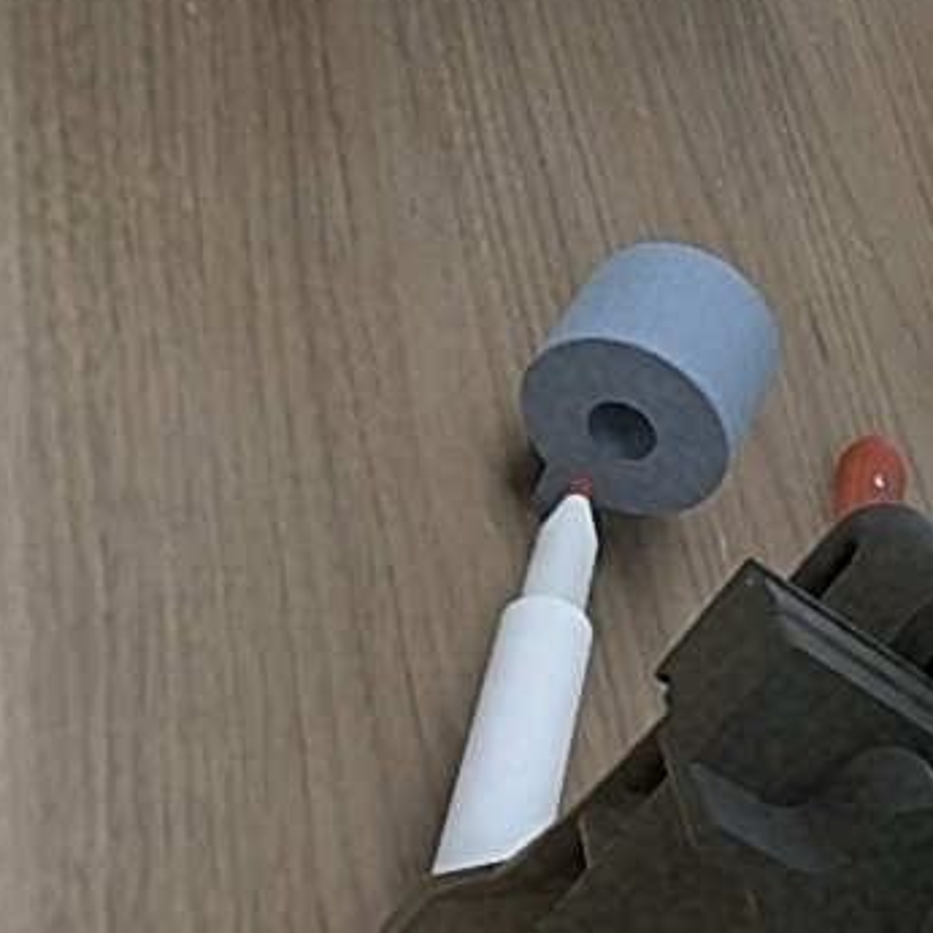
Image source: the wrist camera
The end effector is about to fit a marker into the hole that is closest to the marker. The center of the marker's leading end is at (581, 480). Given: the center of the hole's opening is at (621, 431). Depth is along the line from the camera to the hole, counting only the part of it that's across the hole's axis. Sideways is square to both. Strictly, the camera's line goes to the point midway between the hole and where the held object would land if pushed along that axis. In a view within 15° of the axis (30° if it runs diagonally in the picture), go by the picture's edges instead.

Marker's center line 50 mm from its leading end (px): (534, 678)
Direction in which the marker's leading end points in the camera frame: [0.15, -0.71, 0.68]
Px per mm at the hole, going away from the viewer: 3.6
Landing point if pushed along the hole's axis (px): (607, 437)
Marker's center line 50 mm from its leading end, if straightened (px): (468, 669)
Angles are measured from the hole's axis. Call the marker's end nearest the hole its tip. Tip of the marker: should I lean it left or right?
Right.
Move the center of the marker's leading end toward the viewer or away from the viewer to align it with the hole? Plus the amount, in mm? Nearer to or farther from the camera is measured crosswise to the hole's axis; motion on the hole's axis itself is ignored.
Toward, 3.6 mm
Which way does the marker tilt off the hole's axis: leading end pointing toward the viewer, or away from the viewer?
Away
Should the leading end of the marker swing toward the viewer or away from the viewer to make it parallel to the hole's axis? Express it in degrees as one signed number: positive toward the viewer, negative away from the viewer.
7
